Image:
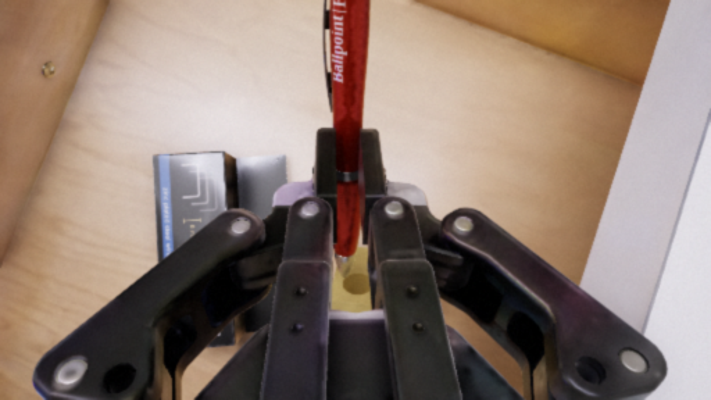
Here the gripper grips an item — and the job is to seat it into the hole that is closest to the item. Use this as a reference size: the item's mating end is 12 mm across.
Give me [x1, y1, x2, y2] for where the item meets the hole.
[270, 170, 410, 310]
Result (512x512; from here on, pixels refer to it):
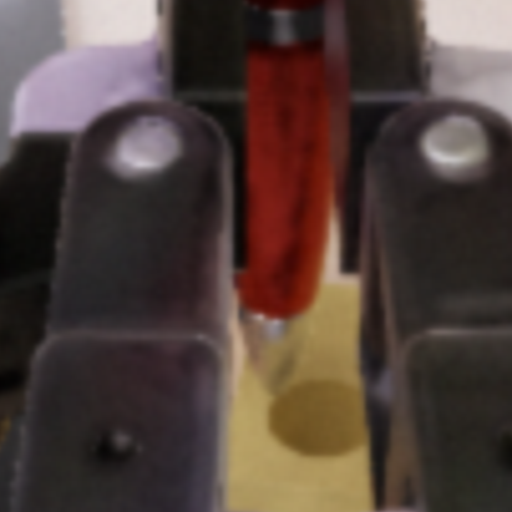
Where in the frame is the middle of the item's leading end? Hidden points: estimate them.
(275, 386)
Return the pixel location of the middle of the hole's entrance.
(322, 417)
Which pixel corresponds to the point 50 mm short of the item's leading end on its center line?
(281, 37)
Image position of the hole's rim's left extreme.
(265, 416)
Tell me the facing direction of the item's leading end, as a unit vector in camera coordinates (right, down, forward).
[-0.03, 0.83, 0.56]
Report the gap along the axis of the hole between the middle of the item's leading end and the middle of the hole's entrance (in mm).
2.5 mm
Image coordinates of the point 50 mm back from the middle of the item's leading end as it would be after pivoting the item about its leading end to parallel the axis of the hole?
(276, 28)
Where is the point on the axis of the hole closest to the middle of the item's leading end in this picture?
(322, 402)
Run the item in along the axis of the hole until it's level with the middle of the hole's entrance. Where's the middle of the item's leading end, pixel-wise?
(275, 401)
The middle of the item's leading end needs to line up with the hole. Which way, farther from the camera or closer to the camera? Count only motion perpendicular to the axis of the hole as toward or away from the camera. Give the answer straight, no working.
closer
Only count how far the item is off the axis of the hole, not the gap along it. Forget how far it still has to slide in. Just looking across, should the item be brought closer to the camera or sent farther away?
closer
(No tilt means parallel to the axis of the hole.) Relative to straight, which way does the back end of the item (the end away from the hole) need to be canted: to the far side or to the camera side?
Far side
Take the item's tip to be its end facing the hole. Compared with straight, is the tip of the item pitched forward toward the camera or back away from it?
The tip is pitched back away from the camera.
